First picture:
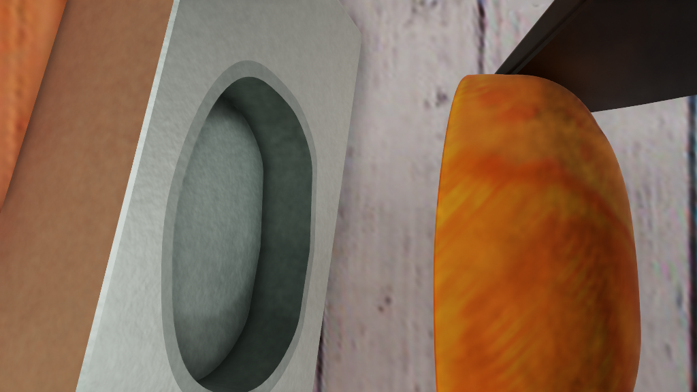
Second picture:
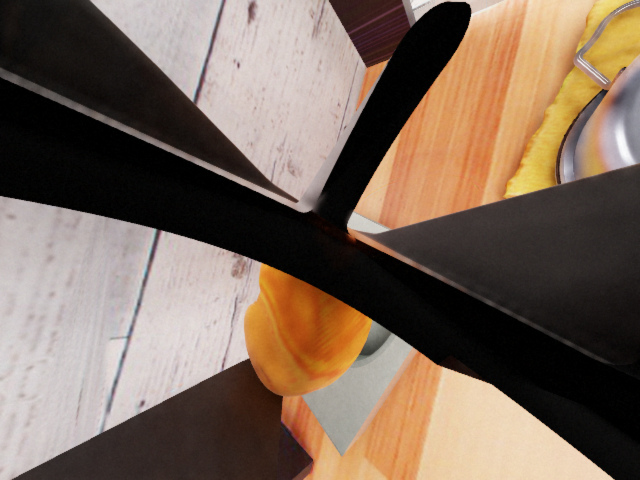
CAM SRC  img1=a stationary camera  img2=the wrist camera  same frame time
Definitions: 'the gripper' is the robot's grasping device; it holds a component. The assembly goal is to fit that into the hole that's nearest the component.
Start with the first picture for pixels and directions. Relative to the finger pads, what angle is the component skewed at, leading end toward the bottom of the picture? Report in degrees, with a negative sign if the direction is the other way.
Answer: -0.3
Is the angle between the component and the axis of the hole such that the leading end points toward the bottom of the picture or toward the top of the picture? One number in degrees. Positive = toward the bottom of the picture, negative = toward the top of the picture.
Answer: 1.5
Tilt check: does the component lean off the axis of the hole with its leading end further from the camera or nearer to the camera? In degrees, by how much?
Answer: further, 0.7 degrees
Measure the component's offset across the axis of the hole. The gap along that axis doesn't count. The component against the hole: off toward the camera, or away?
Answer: toward the camera
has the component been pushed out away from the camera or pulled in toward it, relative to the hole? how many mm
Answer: pulled in toward the camera, 8.2 mm
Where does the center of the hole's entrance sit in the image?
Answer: [255, 233]
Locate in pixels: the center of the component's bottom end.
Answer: [470, 266]
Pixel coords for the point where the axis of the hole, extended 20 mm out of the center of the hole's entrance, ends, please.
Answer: [336, 235]
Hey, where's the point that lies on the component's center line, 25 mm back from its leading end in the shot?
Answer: [634, 270]
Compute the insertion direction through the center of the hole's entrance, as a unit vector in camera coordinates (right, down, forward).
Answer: [-0.91, 0.00, 0.42]
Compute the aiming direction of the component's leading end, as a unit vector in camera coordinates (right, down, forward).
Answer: [-0.91, 0.03, 0.42]
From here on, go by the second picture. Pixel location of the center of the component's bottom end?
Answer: [316, 305]
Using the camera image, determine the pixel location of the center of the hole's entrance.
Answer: [355, 302]
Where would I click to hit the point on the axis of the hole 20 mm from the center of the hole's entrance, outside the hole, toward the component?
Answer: [337, 304]
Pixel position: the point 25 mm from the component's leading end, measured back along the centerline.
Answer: [267, 312]
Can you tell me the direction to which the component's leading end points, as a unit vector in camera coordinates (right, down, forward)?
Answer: [0.61, 0.16, 0.77]
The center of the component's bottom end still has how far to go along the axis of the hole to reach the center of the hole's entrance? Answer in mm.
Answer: 49.5 mm
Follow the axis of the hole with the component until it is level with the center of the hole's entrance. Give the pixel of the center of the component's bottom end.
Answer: [369, 301]
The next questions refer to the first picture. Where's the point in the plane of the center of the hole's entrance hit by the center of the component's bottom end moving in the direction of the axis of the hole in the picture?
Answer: [231, 254]
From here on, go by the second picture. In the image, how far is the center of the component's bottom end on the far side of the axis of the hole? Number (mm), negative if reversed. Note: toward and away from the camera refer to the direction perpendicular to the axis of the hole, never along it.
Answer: -9.4
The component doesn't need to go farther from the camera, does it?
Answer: Yes, it does.
